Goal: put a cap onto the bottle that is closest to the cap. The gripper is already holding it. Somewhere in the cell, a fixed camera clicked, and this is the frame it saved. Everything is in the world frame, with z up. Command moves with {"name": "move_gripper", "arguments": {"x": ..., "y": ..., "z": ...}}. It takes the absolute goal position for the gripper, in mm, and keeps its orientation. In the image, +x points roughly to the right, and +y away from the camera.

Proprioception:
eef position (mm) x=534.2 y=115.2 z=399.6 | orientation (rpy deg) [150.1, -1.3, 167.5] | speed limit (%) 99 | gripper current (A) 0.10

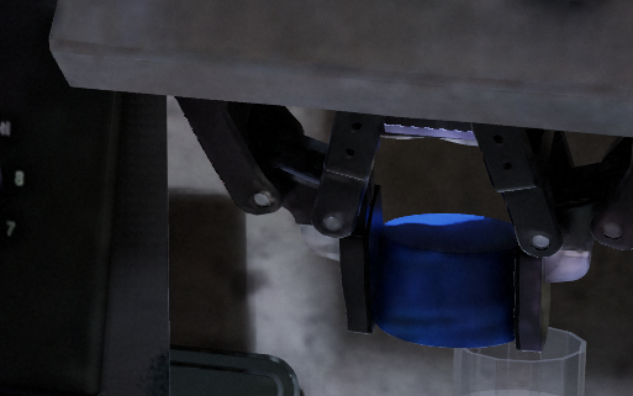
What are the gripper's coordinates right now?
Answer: x=534.2 y=115.2 z=399.6

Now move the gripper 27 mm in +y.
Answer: {"name": "move_gripper", "arguments": {"x": 534.2, "y": 142.2, "z": 399.6}}

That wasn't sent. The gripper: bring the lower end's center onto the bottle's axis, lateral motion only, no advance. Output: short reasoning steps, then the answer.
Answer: Now at x=534.2 y=115.2 z=399.6
Move by x=19.1 y=3.0 z=0.0
x: 534.2 + 19.1 = 553.3
y: 115.2 + 3.0 = 118.2
z: 399.6 + 0.0 = 399.6
Answer: {"name": "move_gripper", "arguments": {"x": 553.3, "y": 118.2, "z": 399.6}}
